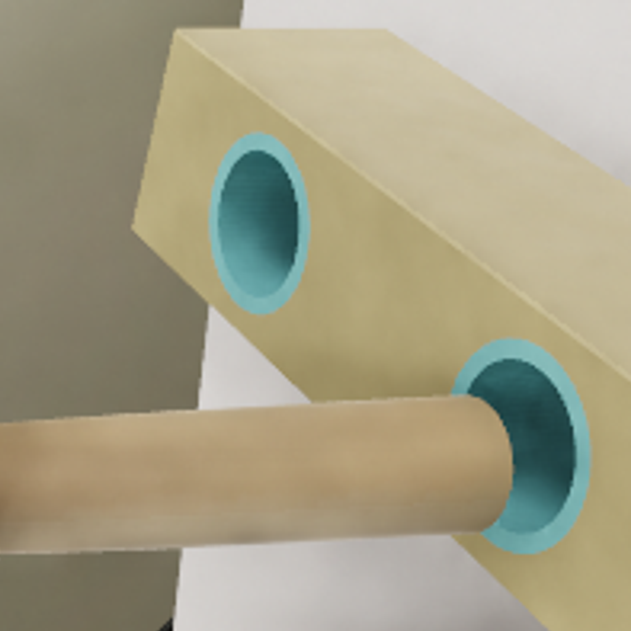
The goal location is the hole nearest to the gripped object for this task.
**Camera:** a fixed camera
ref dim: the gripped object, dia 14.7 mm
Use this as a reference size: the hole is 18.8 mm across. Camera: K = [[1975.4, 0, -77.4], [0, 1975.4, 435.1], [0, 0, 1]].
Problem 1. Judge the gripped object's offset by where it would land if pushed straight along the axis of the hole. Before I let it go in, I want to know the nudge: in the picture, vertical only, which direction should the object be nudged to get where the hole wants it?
Up
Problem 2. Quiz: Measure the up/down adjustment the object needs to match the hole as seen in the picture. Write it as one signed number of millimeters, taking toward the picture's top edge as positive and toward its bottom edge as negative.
+1 mm
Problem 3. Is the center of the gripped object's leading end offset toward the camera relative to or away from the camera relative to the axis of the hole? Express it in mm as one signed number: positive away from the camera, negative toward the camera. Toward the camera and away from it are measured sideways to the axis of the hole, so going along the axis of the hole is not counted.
+1
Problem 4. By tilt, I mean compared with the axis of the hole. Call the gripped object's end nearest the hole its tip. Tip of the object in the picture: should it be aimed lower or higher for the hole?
higher
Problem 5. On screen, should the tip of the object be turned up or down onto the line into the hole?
up
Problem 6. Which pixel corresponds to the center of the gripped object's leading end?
(466, 464)
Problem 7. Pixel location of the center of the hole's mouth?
(514, 446)
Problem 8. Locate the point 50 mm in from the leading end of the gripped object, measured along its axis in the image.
(46, 486)
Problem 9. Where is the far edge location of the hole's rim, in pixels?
(458, 452)
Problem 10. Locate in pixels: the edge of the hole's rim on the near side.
(574, 439)
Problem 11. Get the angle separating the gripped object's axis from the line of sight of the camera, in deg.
51°
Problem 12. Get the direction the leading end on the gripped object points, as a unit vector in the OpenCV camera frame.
[0.92, -0.04, 0.40]
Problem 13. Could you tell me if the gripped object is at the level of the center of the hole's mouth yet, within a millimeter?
No
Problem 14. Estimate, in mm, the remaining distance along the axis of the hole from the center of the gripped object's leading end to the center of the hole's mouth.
6 mm
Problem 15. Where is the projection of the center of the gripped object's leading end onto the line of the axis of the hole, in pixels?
(471, 450)
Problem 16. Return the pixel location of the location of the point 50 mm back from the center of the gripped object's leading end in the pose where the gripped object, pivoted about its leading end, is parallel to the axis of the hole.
(45, 510)
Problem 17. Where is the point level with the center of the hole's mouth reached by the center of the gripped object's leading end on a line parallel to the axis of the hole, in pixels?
(508, 459)
